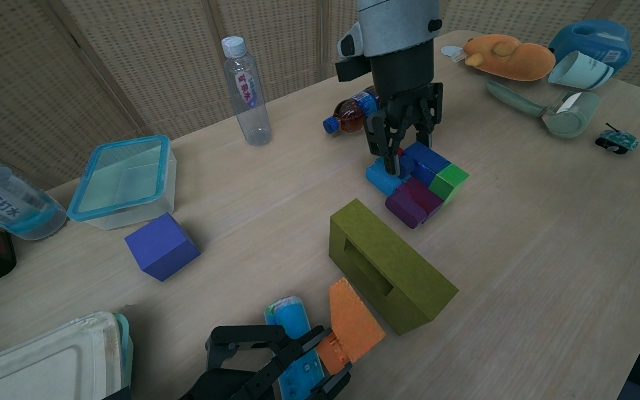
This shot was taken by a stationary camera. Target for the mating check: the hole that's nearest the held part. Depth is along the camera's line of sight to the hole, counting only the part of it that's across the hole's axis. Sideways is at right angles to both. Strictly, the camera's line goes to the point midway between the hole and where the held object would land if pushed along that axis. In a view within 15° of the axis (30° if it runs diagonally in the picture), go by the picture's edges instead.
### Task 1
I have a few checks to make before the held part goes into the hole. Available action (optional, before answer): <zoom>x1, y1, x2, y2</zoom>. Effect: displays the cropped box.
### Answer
<zoom>310, 190, 480, 360</zoom>
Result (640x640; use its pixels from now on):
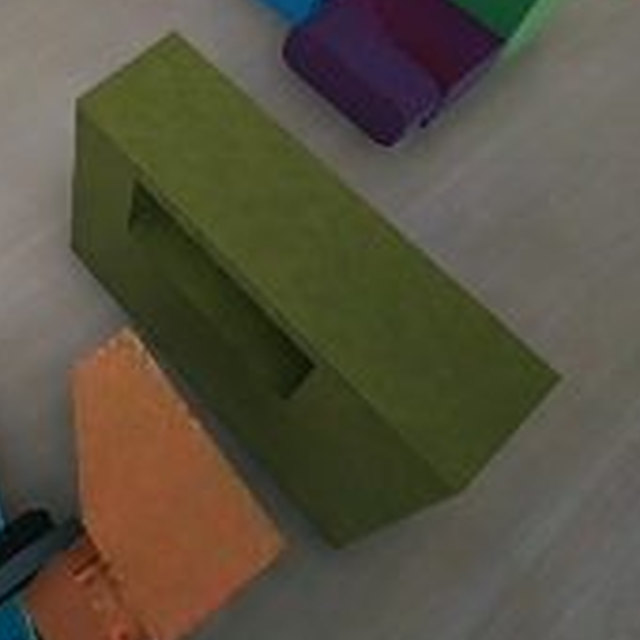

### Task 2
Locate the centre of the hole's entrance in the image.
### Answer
(210, 290)

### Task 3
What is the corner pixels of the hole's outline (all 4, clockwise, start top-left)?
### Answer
(135, 178), (316, 365), (285, 402), (126, 230)

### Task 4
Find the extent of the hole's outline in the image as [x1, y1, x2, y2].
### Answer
[126, 178, 316, 402]

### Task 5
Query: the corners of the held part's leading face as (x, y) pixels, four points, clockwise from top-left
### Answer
(128, 323), (290, 545), (266, 539), (124, 342)

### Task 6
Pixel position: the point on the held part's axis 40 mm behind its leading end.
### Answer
(73, 533)

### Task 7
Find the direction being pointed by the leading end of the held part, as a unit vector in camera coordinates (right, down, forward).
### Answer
[0.82, -0.53, 0.22]

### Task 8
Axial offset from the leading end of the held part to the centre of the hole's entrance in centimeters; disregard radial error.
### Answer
2.7 cm

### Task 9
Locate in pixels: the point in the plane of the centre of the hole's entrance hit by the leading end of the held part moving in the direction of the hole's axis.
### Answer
(268, 366)

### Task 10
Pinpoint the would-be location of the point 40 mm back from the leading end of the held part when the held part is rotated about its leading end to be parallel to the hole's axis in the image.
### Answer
(80, 542)

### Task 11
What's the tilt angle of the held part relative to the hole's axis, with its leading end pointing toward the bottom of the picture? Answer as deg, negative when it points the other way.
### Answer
3

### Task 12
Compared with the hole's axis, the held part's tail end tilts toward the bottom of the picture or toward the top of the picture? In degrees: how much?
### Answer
up, 3 deg

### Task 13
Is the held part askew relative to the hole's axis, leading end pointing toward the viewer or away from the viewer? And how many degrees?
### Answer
toward, 7 deg

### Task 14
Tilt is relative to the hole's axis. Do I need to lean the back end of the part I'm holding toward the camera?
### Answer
Yes.

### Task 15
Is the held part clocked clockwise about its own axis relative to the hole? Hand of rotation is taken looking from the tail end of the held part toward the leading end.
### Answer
yes

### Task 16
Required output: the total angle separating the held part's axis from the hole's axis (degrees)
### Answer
8 deg
